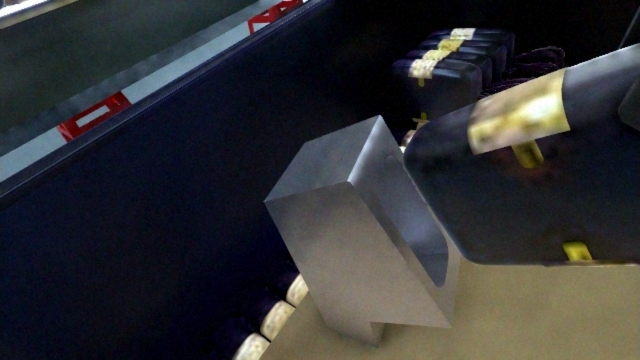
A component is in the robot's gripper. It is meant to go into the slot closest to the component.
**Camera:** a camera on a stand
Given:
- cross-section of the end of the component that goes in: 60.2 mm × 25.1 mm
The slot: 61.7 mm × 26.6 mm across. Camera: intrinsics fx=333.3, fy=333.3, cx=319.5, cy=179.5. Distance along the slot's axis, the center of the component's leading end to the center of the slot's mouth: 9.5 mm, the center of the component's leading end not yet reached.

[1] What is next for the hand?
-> Swing the component's back end 8° away from the camera, pivoting on its leading end. Roll it 5° counterclockwise, as seen from its back end. Shift the component 8.4 mm down in the image. Then slide it straight in.
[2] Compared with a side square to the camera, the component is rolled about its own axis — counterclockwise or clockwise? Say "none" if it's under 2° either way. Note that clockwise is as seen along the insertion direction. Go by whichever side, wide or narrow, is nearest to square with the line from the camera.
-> Counterclockwise
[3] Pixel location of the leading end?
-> (436, 199)
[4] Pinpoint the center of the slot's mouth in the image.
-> (417, 223)
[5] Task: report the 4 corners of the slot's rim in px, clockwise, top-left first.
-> (390, 146), (450, 246), (442, 296), (372, 192)
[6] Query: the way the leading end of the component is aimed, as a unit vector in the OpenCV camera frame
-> [-0.64, 0.21, 0.74]
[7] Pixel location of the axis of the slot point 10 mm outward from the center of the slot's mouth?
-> (441, 220)
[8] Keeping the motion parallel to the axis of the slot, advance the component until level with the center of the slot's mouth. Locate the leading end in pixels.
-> (413, 203)
